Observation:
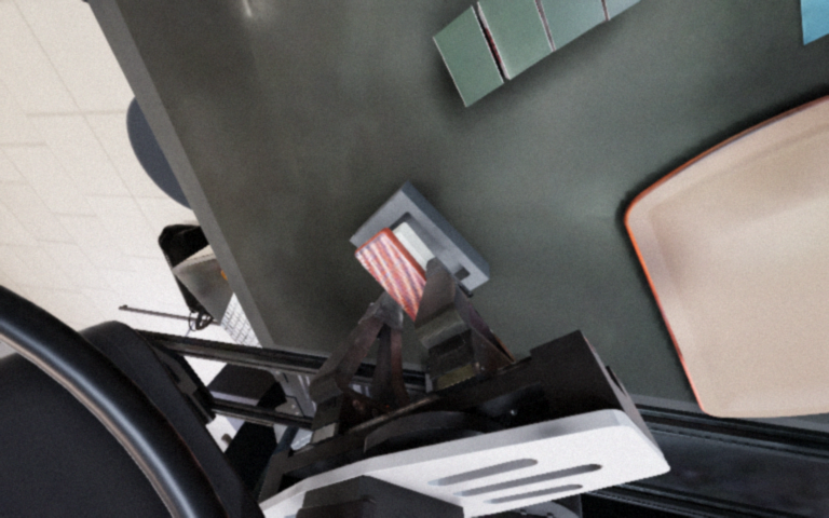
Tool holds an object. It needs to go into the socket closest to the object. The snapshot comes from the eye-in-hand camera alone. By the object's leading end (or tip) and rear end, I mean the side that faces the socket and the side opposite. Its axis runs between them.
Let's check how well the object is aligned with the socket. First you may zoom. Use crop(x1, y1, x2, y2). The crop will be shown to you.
crop(320, 160, 510, 350)
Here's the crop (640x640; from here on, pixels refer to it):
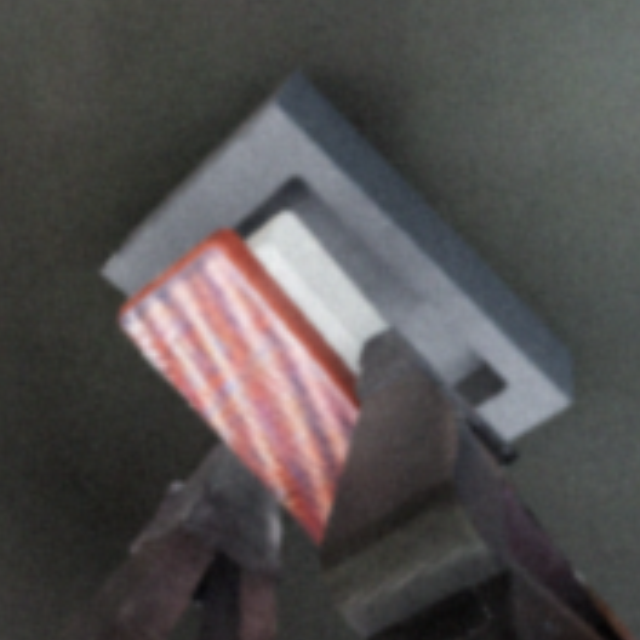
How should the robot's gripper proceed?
Tilt the object's rear end 8 degrees away from the camera, pivoting on its leading end. Roll it 4 degrees counterclockwise, as seen from its rear end. Shift the object 8.1 mm away from the camera. Then push it straight in.
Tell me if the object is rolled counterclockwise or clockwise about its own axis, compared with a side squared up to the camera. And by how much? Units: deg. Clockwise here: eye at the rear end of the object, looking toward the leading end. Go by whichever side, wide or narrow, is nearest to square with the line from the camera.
clockwise, 34 degrees
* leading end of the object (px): [337, 381]
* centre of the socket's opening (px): [351, 326]
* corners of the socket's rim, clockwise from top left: [192, 266], [295, 172], [511, 386], [399, 456]
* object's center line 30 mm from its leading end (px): [311, 459]
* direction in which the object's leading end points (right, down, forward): [0.17, -0.42, 0.89]
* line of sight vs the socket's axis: 34 degrees
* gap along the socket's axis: 32.9 mm
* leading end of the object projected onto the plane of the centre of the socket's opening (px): [364, 300]
